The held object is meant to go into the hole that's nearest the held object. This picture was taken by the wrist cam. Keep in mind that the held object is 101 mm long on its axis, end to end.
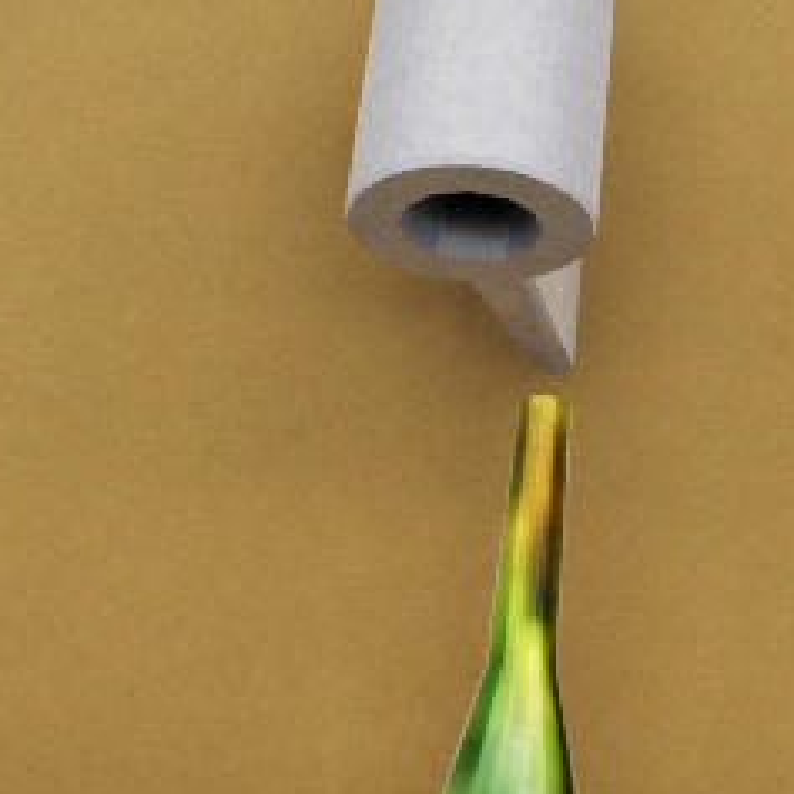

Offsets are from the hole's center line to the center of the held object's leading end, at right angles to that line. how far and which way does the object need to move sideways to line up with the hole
5.5 mm left
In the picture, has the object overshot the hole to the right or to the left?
It has overshot to the right.
